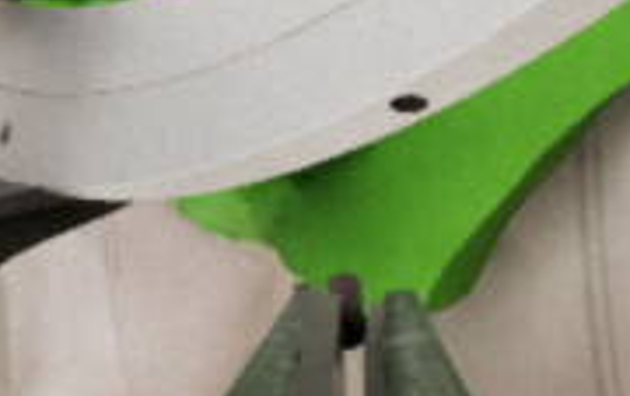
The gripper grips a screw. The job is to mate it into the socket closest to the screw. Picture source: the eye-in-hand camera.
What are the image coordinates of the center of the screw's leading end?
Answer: (343, 287)

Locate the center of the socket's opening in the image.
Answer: (409, 104)

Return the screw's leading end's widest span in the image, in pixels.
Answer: 40 px

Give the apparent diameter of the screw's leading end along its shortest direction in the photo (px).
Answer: 28 px

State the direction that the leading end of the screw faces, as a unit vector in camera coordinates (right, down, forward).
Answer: [-0.04, -0.67, 0.74]

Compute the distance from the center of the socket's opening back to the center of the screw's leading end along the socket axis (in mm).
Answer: 22.7 mm

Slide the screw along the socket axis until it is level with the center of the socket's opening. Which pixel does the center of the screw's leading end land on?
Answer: (339, 92)

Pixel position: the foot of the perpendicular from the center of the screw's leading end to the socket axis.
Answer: (416, 296)

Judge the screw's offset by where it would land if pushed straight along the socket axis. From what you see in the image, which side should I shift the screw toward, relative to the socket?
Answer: The right

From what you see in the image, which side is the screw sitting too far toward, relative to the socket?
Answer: The left

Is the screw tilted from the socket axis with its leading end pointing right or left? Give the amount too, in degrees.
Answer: Left, 2.4 degrees

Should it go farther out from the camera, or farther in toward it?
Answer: Farther out from the camera, 3.4 mm.

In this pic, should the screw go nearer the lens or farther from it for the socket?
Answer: Farther

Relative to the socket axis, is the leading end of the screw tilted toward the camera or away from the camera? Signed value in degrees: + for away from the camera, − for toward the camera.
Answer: 25.8

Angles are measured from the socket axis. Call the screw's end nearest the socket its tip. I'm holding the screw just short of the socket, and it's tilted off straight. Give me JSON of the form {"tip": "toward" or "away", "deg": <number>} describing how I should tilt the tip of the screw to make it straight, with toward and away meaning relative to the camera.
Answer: {"tip": "toward", "deg": 25.8}
